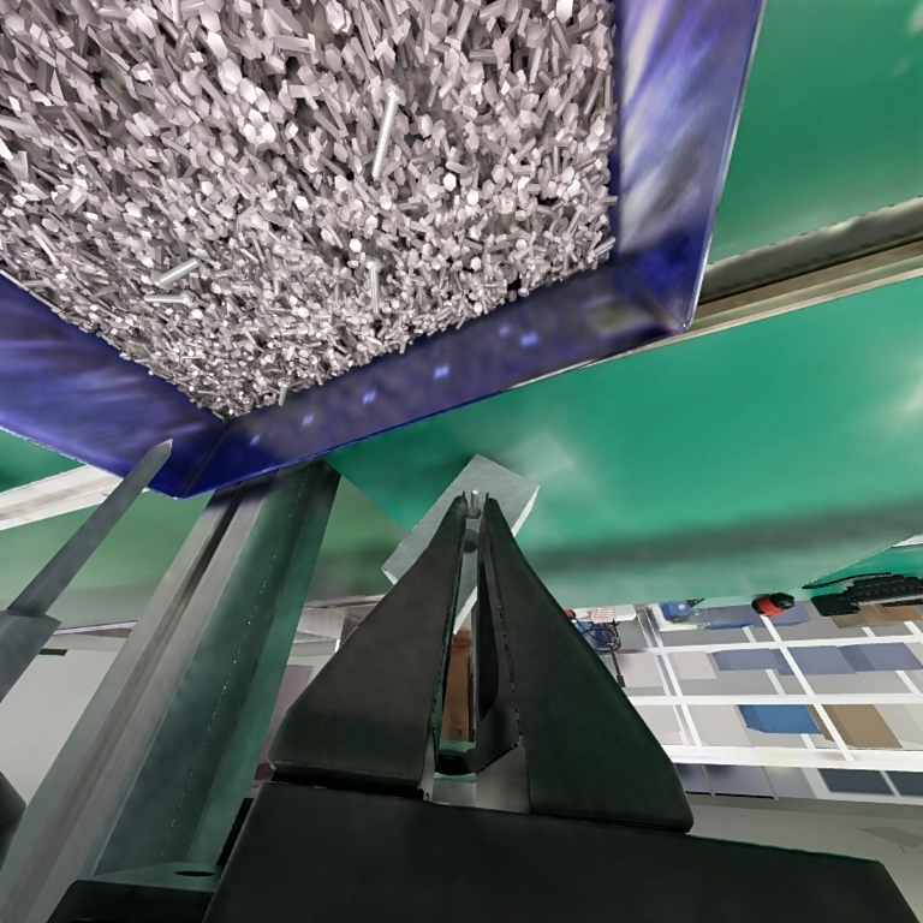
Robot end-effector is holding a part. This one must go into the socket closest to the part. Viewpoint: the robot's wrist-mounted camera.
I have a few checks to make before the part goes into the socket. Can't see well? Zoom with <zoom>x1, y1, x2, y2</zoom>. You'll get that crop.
<zoom>440, 430, 570, 560</zoom>
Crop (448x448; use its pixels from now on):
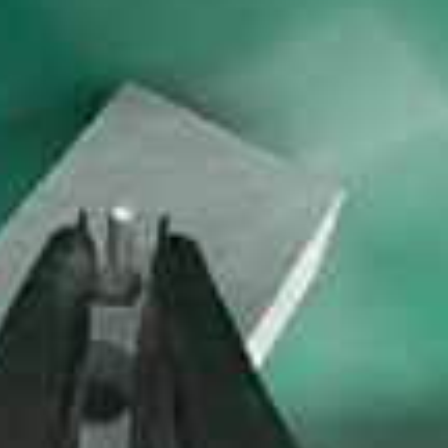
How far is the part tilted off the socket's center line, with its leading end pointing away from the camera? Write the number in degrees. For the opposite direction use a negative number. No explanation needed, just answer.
0
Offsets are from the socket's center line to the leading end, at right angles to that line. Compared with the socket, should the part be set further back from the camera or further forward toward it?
Further forward
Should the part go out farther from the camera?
No
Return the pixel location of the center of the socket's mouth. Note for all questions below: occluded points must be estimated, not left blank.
(96, 382)
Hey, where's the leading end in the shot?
(116, 293)
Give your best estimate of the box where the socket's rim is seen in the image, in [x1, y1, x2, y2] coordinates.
[57, 346, 134, 420]
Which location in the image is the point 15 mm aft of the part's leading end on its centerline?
(120, 227)
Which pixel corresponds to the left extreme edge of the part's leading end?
(90, 292)
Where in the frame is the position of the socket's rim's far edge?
(96, 345)
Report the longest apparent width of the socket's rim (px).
78
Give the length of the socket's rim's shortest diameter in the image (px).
74
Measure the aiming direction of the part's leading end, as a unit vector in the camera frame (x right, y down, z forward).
[0.01, 0.60, 0.80]
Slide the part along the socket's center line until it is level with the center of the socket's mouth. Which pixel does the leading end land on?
(114, 370)
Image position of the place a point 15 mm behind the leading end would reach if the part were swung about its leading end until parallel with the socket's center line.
(118, 226)
